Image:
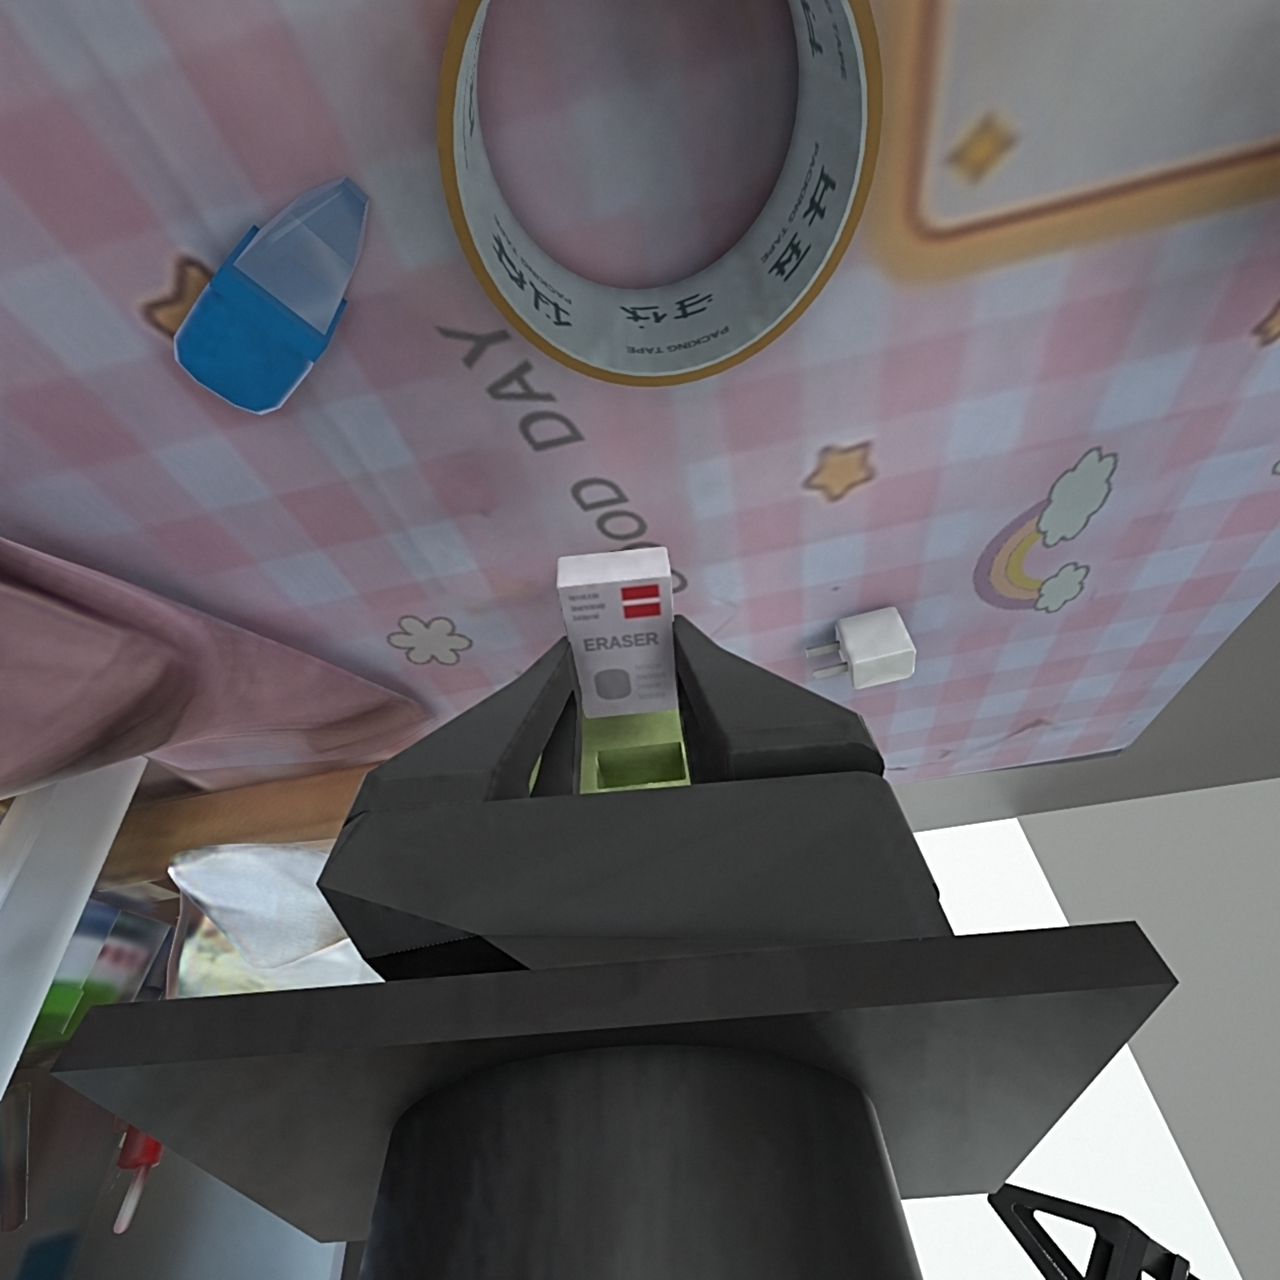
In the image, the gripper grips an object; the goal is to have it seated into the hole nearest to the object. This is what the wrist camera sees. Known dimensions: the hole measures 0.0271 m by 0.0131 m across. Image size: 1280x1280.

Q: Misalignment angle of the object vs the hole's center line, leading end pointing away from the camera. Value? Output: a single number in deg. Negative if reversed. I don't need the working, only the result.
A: -6.9
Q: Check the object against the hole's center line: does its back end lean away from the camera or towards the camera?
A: away
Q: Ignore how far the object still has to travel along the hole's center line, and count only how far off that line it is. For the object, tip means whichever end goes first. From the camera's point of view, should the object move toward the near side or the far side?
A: Toward the near side.
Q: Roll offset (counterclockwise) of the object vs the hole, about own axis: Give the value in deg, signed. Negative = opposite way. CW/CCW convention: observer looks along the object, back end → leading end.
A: -1.1
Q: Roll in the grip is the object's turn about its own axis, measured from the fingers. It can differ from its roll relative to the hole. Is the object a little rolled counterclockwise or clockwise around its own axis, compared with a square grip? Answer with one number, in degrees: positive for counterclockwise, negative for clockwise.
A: 1.0
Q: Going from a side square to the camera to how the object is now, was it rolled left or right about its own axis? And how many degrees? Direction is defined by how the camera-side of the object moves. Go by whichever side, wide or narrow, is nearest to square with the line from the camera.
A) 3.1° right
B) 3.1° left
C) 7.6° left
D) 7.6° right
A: B
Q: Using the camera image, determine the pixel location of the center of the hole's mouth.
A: (640, 765)
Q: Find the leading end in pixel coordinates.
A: (631, 699)
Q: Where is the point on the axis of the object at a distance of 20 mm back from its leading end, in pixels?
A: (624, 647)
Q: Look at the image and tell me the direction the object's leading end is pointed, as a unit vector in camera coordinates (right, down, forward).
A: [0.08, 0.71, 0.70]
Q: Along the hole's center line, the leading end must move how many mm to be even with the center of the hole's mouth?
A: 31.9 mm
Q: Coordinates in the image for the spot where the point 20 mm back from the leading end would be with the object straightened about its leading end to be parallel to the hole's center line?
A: (625, 655)
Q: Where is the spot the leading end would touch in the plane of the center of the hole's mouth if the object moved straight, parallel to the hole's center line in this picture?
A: (639, 755)
